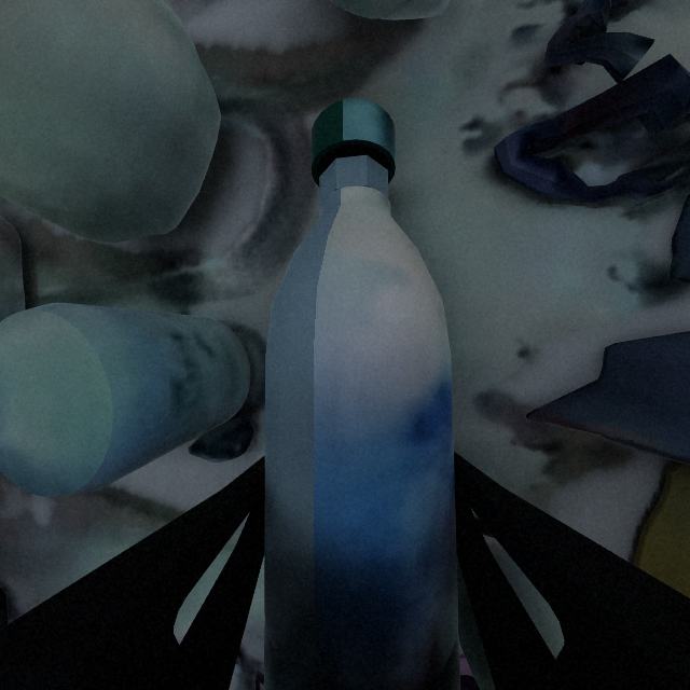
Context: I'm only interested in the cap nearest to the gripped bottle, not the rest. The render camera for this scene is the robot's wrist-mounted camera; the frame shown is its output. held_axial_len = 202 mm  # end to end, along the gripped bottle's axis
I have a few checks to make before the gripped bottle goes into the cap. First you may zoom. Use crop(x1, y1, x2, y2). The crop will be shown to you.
crop(120, 60, 490, 430)
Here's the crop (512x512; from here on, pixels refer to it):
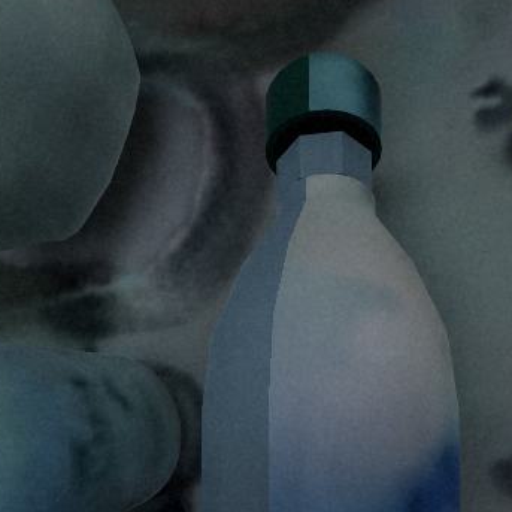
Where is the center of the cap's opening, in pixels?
(323, 157)
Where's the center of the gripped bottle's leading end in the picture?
(324, 170)
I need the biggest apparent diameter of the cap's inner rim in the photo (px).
103 px
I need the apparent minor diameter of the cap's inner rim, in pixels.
71 px
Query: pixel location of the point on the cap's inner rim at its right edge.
(375, 155)
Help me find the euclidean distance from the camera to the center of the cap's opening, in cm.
11.9 cm
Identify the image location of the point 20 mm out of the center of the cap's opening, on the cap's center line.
(323, 226)
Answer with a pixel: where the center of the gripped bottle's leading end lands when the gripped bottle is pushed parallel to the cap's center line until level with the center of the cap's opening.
(324, 158)
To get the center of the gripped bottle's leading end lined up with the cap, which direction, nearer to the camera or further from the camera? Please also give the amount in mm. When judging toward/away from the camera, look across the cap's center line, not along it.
Nearer, 0.4 mm
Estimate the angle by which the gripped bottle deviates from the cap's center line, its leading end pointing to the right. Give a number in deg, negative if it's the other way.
-0.2
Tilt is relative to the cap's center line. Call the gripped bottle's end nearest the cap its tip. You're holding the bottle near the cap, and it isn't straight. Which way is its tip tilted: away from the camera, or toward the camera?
away
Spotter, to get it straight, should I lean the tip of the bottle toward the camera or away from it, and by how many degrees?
Toward the camera, 4.6°
